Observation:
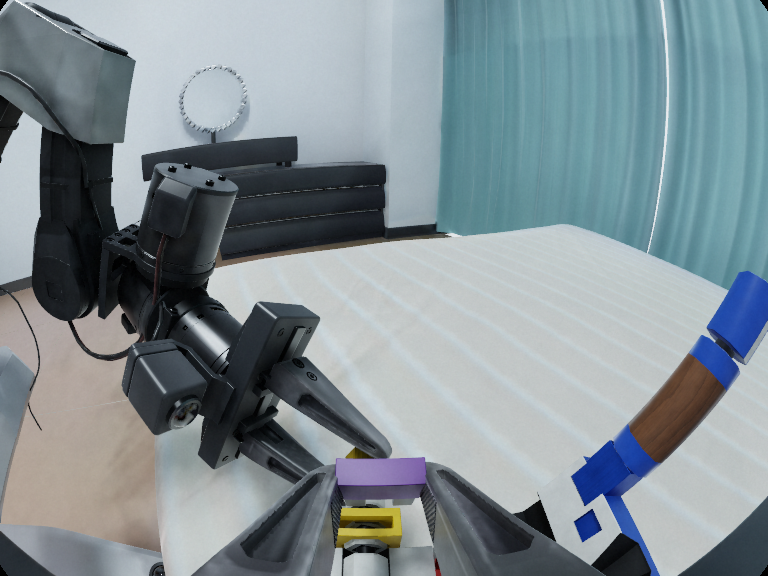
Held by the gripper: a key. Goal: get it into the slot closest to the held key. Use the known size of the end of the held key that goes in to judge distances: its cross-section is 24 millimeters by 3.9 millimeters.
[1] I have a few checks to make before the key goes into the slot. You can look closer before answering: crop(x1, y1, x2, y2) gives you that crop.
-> crop(270, 336, 510, 576)
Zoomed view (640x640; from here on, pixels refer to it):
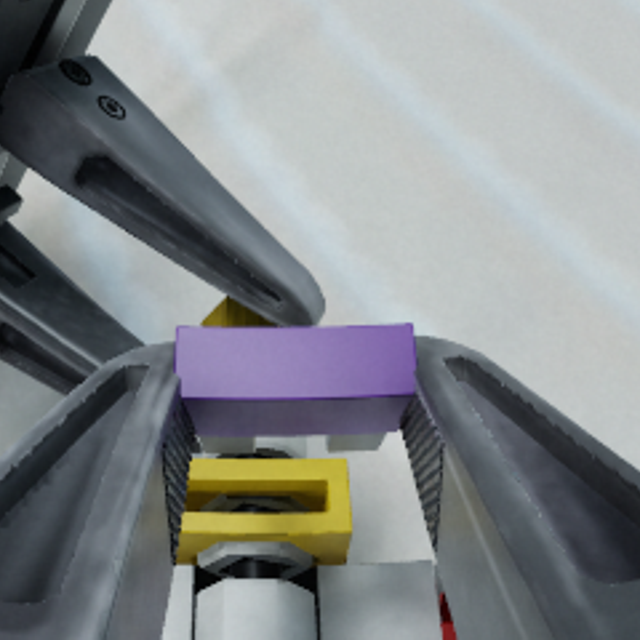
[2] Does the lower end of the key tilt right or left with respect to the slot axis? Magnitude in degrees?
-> 0.5 deg right
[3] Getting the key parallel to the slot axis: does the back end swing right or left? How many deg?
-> 0.5 deg right
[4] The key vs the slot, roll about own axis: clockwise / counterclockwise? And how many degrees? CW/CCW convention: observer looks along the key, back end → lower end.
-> 0.1 deg counterclockwise
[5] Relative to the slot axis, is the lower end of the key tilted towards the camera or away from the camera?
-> away
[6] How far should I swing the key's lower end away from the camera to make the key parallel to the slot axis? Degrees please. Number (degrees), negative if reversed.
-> -16.1
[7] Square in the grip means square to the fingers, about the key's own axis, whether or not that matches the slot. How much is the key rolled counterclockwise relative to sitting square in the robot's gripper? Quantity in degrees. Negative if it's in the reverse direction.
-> 0.0
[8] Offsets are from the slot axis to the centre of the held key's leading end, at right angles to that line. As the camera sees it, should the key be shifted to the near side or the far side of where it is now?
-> the far side
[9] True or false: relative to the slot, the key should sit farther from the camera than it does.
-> True
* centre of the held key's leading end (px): (290, 445)
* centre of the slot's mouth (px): (254, 497)
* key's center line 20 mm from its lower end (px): (292, 413)
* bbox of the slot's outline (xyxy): [178, 479, 329, 512]
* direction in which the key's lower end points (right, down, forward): [-0.03, 0.76, 0.65]
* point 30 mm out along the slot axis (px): (251, 415)
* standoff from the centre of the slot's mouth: 27.5 mm
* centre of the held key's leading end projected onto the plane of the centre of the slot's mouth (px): (287, 516)
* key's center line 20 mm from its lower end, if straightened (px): (293, 374)
